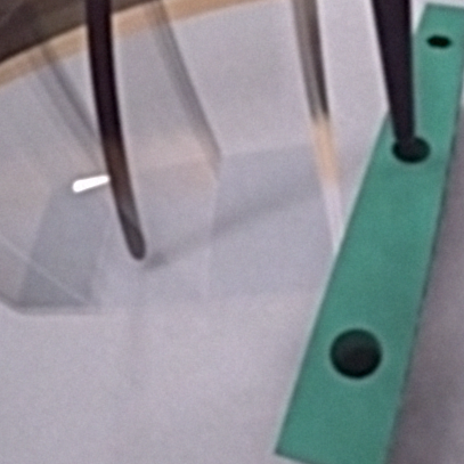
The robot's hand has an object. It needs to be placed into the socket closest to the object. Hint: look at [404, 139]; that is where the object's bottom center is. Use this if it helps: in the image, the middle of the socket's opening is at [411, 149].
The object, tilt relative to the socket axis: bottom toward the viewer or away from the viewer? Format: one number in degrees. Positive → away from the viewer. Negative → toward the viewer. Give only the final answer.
5
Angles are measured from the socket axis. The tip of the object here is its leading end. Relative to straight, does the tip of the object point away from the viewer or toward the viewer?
away
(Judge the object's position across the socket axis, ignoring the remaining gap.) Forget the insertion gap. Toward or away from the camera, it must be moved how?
Away from the camera
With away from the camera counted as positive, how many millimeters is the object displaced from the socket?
-2.3 mm
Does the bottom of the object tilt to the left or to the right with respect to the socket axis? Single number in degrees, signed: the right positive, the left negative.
4
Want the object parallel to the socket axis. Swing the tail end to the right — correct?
yes
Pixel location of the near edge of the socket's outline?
[410, 164]
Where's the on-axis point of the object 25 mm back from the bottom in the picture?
[394, 30]
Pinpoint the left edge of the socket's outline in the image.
[391, 148]
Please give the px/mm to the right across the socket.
4.9
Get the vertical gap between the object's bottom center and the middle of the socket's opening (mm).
5.0 mm
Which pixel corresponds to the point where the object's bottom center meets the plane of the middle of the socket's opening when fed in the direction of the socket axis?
[404, 157]
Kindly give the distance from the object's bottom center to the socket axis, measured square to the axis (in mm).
2.6 mm
